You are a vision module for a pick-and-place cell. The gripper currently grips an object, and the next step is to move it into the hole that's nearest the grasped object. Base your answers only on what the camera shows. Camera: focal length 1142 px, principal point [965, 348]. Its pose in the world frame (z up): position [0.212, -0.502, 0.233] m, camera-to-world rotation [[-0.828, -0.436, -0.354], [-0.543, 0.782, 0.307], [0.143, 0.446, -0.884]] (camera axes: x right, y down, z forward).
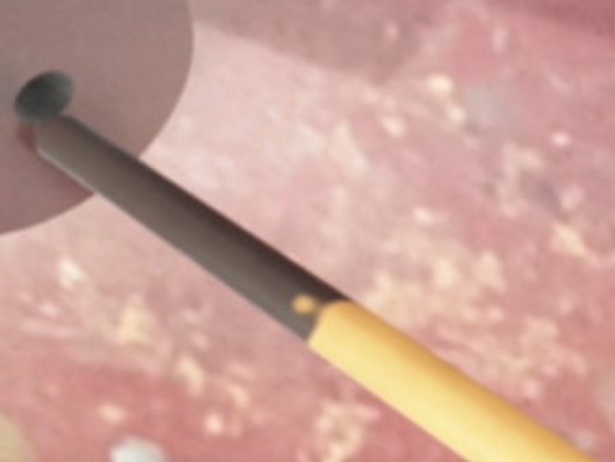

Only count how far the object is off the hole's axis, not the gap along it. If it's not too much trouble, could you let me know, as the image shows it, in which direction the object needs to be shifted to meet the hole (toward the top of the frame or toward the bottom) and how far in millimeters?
Toward the top of the frame, 3 mm

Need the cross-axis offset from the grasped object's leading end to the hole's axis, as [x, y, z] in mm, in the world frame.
[-0.6, -2.6, -1.7]

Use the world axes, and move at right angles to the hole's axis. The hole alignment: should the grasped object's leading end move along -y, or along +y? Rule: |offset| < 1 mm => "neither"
-y

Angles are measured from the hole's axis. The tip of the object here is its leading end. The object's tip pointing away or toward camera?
away

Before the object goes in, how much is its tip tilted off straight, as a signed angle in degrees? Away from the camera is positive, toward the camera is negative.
+7°

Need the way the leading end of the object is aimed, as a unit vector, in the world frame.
[0.89, 0.06, -0.45]

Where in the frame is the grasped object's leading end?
[50, 129]

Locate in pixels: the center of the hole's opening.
[44, 97]

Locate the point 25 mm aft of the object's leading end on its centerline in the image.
[186, 223]

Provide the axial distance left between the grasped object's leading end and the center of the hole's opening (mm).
4 mm

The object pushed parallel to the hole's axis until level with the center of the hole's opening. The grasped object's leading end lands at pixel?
[27, 113]
